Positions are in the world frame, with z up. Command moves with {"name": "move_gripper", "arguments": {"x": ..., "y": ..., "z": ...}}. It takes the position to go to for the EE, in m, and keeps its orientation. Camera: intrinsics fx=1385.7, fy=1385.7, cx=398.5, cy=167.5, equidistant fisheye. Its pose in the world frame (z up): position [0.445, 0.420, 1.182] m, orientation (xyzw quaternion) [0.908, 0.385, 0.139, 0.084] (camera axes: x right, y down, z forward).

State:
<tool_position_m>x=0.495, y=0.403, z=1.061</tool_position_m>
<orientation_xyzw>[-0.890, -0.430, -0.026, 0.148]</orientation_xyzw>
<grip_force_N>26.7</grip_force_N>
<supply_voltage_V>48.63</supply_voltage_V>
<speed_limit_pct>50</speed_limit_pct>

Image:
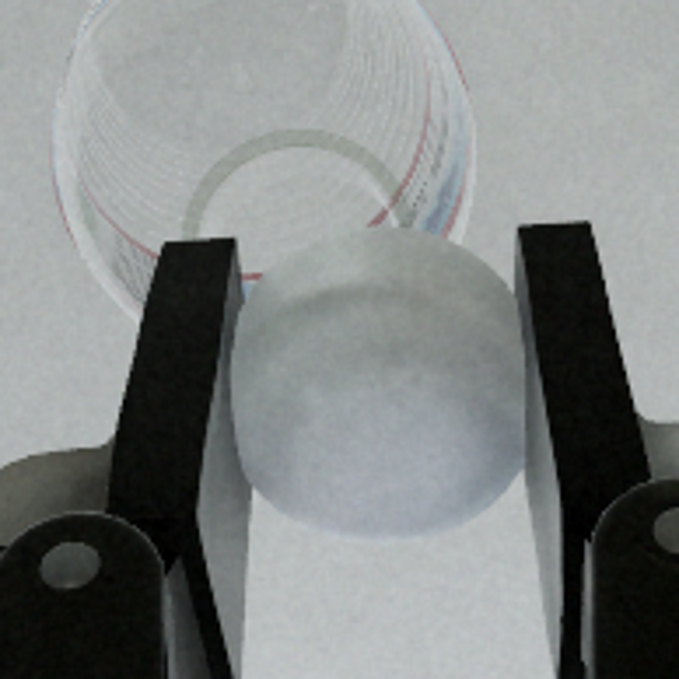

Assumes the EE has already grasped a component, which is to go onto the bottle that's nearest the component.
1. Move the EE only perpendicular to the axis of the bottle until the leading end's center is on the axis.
{"name": "move_gripper", "arguments": {"x": 0.493, "y": 0.400, "z": 1.061}}
